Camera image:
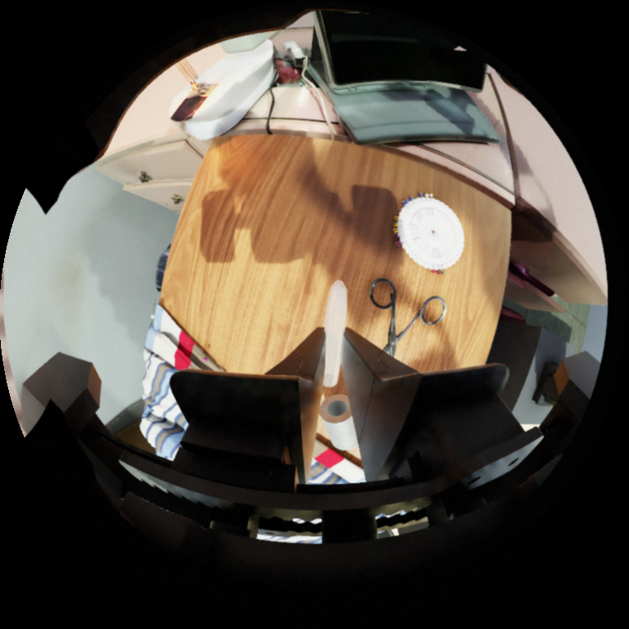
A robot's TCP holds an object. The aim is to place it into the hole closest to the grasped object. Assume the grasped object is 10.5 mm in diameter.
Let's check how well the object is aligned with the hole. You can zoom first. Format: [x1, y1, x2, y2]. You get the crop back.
[280, 300, 410, 430]
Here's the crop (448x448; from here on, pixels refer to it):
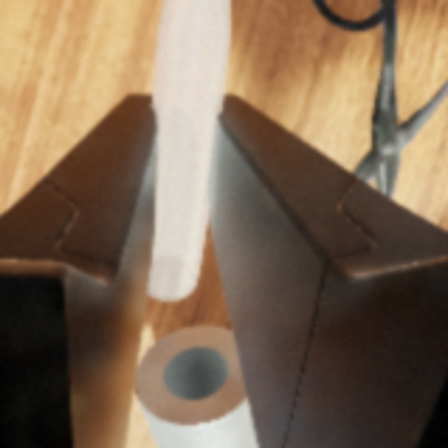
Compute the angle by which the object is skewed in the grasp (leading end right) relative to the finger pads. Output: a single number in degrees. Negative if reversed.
-1
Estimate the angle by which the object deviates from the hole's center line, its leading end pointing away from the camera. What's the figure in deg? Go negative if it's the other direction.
12
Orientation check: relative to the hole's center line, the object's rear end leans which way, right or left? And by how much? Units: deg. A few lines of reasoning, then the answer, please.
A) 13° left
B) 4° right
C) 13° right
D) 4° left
Leading end at [168, 276]
50 mm back along its center line: [191, 60]
If it were straight, that would be at [95, 33]
The difference has a component of 81.5 px right
At about 7.47 px/mm, that's 81.5 / 7.47 = 10.9 mm
Its rear end leans asin(10.9 / 50) = 13° that way, so its leading end points left
Answer: C
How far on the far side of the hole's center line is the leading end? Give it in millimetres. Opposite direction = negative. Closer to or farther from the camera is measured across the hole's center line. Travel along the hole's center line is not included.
-0.1
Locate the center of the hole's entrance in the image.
[195, 373]
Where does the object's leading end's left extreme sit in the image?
[138, 281]
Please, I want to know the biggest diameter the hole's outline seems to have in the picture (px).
67
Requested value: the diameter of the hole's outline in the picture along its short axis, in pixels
52
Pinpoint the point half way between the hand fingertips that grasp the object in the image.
[174, 127]
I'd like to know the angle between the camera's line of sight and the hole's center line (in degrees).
36
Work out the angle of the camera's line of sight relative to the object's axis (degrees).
33
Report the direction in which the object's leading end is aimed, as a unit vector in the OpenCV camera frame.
[-0.01, 0.77, 0.64]
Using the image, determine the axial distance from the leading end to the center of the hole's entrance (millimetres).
30.9
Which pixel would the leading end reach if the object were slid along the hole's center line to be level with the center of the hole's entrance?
[197, 372]
